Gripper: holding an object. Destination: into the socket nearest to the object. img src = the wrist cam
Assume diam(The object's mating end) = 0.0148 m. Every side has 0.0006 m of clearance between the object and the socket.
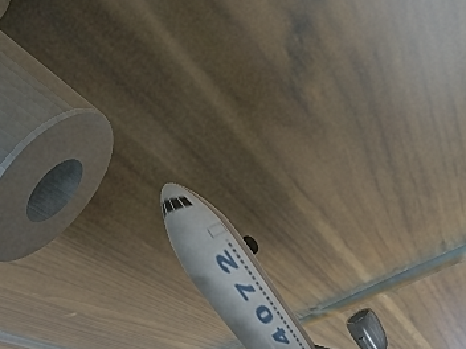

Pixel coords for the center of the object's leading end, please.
(166, 183)

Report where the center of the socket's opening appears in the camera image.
(56, 191)

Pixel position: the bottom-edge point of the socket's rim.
(33, 222)

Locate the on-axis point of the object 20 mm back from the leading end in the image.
(222, 262)

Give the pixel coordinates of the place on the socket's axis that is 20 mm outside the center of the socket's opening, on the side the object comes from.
(154, 255)

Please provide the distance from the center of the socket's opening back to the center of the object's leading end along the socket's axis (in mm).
14.0

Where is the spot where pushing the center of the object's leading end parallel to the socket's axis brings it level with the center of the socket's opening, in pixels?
(97, 130)

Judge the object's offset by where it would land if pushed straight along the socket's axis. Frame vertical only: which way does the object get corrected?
Toward the bottom

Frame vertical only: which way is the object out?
Toward the top

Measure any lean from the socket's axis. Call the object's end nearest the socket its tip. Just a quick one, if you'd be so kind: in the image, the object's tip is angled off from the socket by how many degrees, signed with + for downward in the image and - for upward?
-21°

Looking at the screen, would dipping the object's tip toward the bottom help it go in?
Yes

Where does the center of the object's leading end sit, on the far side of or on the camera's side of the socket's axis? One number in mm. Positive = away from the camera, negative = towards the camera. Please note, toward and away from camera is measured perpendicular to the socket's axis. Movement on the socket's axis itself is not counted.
-1.4

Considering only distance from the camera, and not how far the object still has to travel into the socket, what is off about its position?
It is too close to the camera
